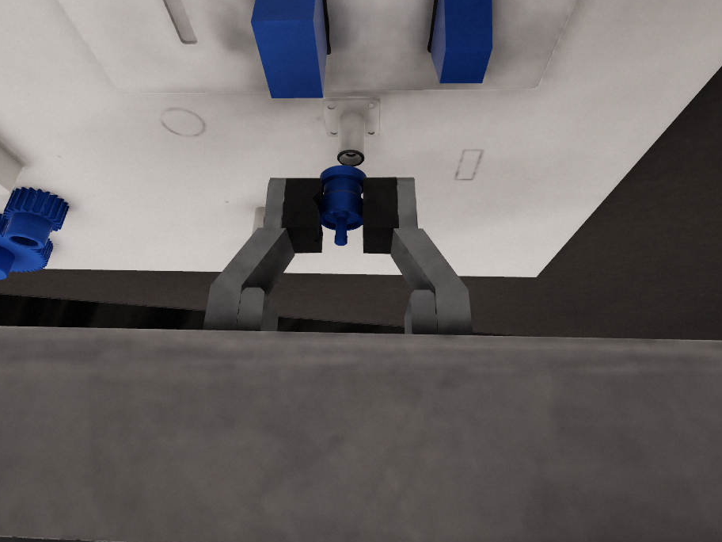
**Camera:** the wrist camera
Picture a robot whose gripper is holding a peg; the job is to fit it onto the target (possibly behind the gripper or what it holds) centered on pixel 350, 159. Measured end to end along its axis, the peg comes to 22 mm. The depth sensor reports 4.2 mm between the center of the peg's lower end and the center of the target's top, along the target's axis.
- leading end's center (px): x=343, y=177
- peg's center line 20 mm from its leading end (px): x=341, y=236
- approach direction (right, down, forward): [0.04, -0.87, 0.49]
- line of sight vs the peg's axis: 57°
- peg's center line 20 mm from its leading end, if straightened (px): x=340, y=236
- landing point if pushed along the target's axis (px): x=343, y=166
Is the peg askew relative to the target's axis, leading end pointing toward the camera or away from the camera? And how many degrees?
0°
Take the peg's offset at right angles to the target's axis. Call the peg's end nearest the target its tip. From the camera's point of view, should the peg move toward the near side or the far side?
Toward the near side.
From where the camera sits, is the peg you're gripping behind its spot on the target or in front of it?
Behind
